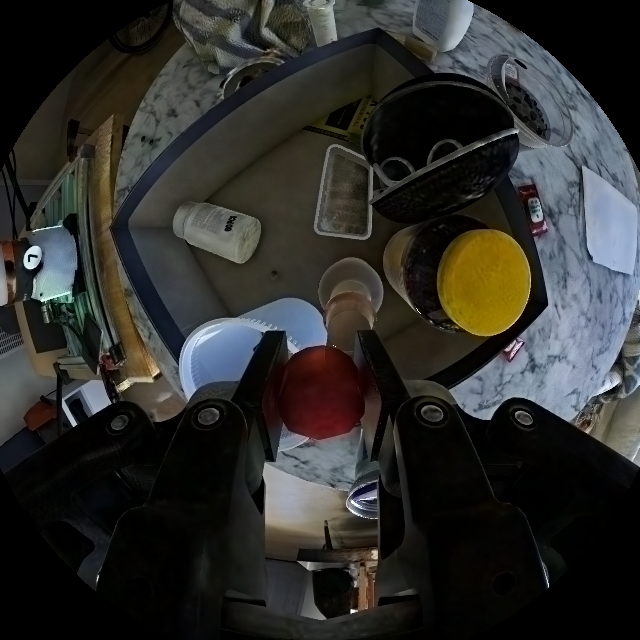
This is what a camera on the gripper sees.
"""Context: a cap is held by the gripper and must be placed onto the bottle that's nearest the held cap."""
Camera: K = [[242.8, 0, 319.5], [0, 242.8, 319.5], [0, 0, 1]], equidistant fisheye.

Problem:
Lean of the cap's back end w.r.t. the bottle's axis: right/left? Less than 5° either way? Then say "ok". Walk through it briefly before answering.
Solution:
Leading end at [320, 379]
10 mm back along its center line: [320, 400]
If it were straight, that would be at [315, 397]
The difference has a component of 5.5 px right
At about 3.58 px/mm, that's 5.5 / 3.58 = 1.5 mm
Its back end leans asin(1.5 / 10) = 9° that way, so its leading end points left
Final answer: right
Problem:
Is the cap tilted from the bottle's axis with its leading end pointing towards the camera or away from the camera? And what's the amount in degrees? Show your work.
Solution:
Leading end at [320, 379]
10 mm back along its center line: [320, 400]
If it were straight, that would be at [315, 397]
The difference has a component of 1.9 px away from the camera
At about 2.84 px/mm, that's 1.9 / 2.84 = 0.7 mm
Its back end leans asin(0.7 / 10) = 4° that way, so its leading end points towards the camera
Final answer: towards, 4°
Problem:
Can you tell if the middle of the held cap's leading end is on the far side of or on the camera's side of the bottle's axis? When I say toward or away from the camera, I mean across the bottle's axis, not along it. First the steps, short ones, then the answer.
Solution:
Leading end at [320, 379], bottle at [349, 331]
Gap along the axis ≈ 28.3 mm
Pushed straight on, it lands at [329, 345]
Its miss has a component of 16.9 px away from the camera
Scale that way ≈ 2.25 px/mm
Offset = 16.9 / 2.25 = 7.5 mm
Final answer: far side
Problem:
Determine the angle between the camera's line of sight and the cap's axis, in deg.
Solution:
36°
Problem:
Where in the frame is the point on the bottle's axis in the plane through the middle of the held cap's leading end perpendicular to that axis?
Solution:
[346, 362]
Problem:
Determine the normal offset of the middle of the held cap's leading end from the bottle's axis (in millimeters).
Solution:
10.3 mm
